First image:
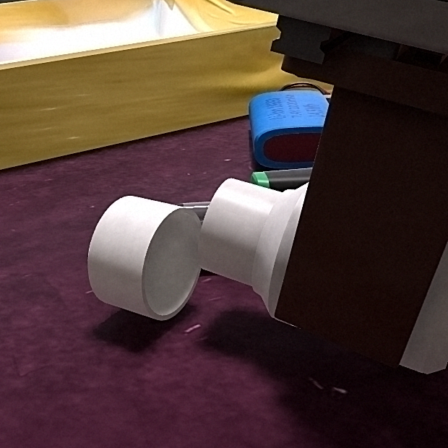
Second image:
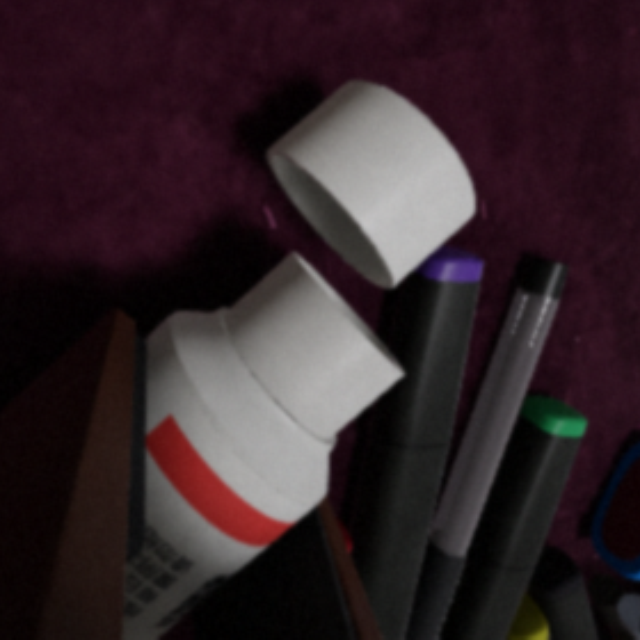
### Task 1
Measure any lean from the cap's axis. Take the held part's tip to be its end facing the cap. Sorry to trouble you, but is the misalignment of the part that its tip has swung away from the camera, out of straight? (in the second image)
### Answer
No

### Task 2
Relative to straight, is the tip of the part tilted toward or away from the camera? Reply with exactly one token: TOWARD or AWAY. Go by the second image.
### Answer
TOWARD

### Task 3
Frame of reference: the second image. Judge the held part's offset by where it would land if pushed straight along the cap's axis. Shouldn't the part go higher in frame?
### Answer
Yes

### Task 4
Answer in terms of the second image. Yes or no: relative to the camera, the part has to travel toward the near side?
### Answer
No
